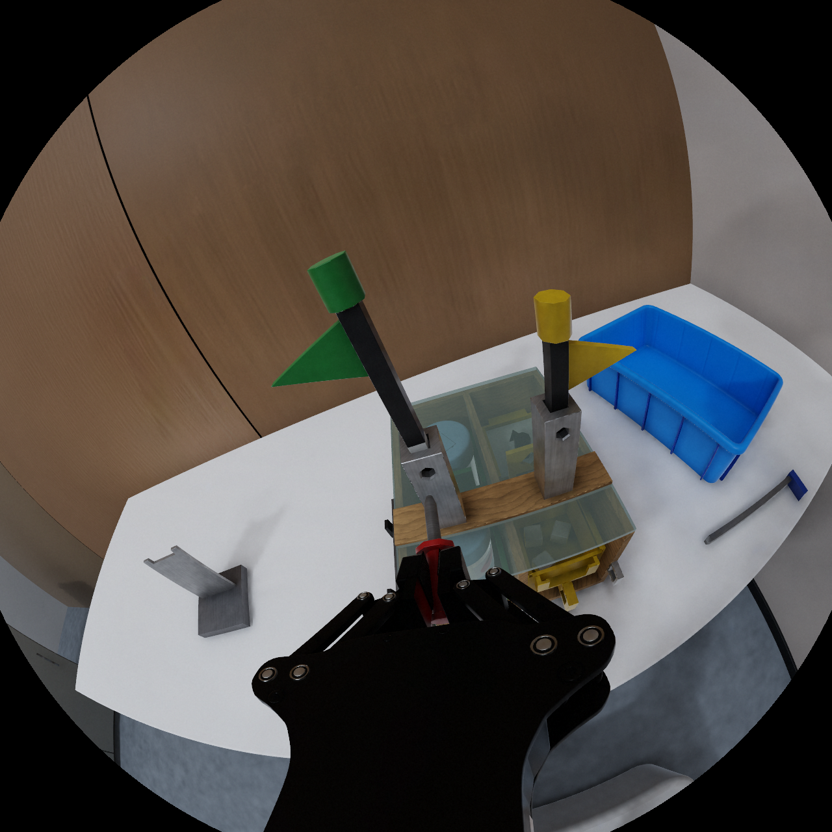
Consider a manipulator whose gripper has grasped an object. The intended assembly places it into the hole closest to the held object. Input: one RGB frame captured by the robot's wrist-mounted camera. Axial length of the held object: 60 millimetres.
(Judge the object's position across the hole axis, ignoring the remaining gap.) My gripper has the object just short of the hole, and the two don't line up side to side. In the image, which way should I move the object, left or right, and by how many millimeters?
Right, 1.0 mm
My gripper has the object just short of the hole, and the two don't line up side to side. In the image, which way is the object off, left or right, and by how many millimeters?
Left, 1.0 mm
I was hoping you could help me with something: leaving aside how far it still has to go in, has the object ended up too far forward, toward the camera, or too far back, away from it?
back
